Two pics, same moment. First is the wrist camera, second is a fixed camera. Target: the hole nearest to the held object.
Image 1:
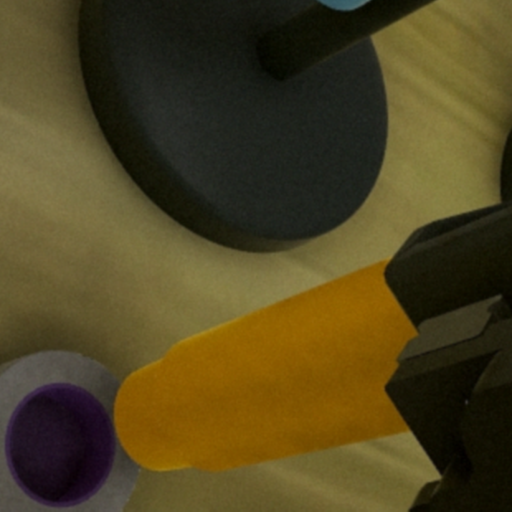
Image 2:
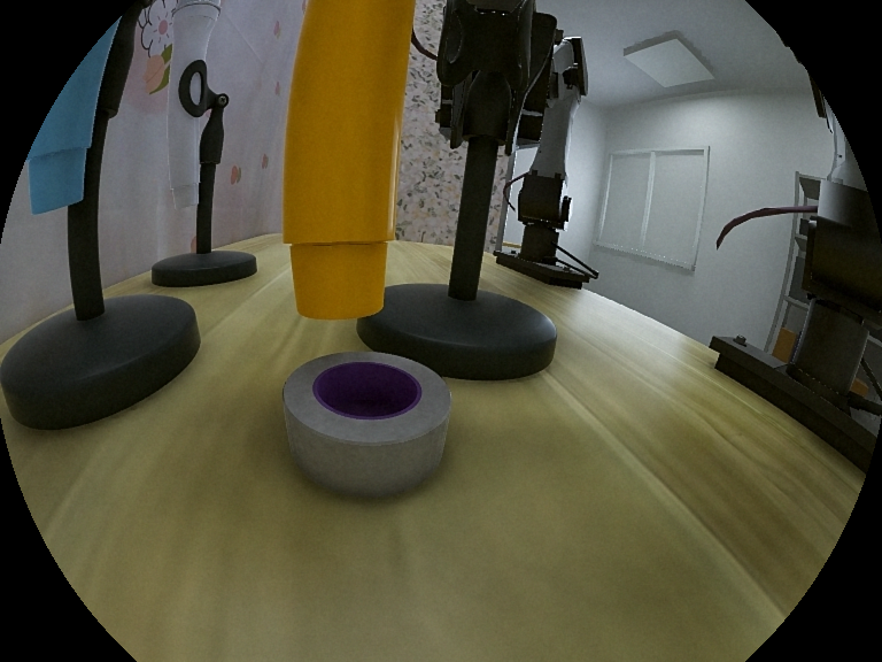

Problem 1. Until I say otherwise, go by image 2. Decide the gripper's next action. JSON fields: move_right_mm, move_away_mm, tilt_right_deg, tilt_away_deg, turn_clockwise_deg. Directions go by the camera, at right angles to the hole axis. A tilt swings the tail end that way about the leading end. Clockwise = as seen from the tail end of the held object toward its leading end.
{"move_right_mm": 8.1, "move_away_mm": -13.2, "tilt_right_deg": 5, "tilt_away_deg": -4, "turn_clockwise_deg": 0}
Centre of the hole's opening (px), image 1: [62, 444]
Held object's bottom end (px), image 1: [154, 418]
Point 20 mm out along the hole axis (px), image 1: [106, 434]
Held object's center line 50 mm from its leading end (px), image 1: [306, 373]
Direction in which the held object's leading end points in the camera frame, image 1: [-0.72, 0.31, 0.63]
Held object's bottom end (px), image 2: [340, 309]
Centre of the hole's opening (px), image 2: [367, 386]
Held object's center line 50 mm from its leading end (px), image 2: [343, 129]
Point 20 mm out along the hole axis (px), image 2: [371, 313]
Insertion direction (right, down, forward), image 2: [-0.14, 0.93, 0.34]
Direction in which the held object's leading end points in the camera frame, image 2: [-0.04, 0.95, 0.30]
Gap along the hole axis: 16.7 mm
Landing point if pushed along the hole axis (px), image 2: [339, 363]
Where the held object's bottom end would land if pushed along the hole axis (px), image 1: [116, 427]

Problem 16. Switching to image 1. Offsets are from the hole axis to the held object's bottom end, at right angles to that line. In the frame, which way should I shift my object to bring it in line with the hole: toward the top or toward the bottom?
bottom

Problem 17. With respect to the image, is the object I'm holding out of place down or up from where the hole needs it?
up
